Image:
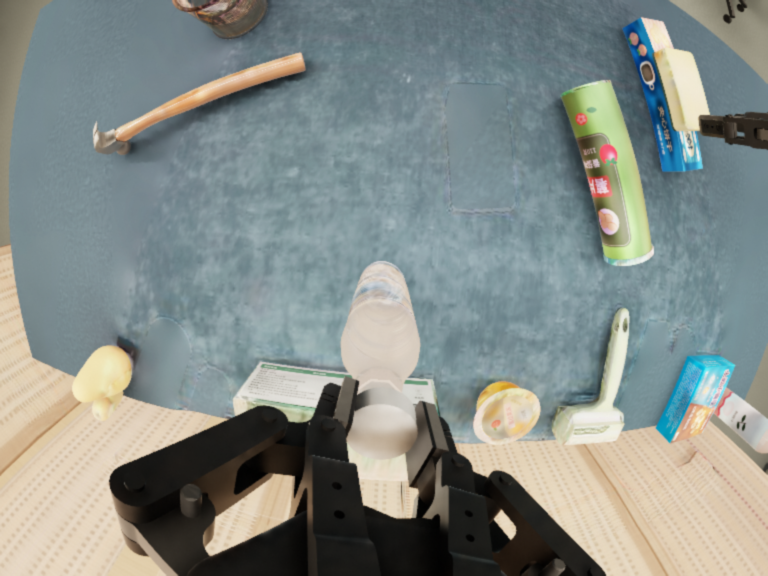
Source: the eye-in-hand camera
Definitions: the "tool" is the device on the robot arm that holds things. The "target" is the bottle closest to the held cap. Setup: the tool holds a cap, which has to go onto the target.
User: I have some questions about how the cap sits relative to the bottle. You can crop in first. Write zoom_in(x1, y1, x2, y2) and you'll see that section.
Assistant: zoom_in(300, 340, 420, 460)
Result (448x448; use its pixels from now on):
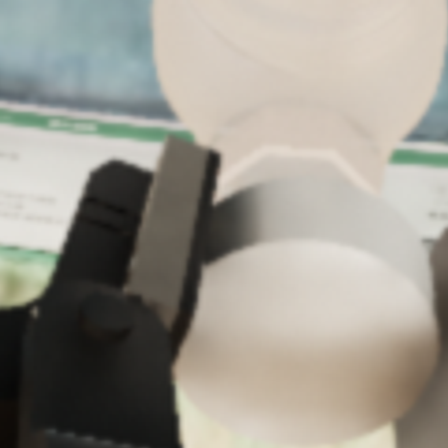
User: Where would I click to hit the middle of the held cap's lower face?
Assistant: x=303, y=283
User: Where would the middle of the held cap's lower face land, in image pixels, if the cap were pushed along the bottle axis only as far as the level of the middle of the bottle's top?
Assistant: x=306, y=189
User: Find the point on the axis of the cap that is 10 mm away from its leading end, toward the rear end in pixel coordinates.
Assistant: x=302, y=333
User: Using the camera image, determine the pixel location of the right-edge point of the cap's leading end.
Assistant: x=430, y=285
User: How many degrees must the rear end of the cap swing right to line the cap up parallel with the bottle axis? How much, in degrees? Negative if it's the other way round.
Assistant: 0.2
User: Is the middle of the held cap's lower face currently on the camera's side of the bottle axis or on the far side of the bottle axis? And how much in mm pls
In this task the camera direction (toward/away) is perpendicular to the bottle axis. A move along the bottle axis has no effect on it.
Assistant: 5.1 mm to the camera's side
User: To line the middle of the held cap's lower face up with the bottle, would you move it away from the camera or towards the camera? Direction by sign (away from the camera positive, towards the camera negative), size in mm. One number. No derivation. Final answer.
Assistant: 5.1
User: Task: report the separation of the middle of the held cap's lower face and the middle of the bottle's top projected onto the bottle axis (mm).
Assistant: 20.9
